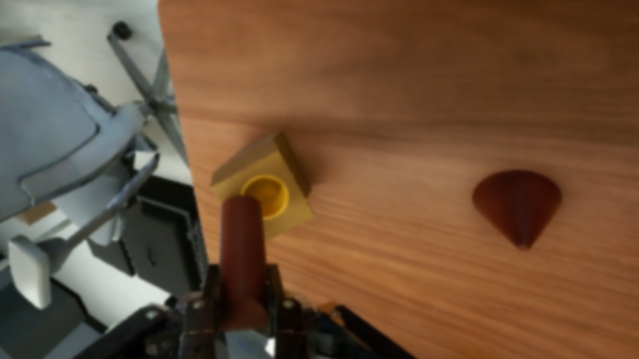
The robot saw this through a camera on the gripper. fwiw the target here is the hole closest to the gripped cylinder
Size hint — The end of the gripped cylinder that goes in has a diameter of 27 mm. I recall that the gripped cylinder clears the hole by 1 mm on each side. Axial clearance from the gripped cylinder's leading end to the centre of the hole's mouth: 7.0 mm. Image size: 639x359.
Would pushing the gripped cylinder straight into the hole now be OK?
Not yet. Tilt the gripped cylinder's back end 4° to the right and 27° toward the viewer, pivoting on its leading end. Move the gripped cylinder 16.1 mm to the right and 1.5 mm toward the viewer. Then push it straight in.
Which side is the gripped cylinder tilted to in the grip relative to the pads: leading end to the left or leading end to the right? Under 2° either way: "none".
none
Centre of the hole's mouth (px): (264, 197)
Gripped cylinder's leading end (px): (241, 207)
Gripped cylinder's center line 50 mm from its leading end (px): (243, 281)
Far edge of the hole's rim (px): (267, 216)
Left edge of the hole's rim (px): (243, 201)
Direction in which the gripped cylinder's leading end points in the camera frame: [-0.04, -0.72, 0.70]
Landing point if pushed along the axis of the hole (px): (241, 203)
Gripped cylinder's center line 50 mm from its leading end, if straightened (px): (244, 250)
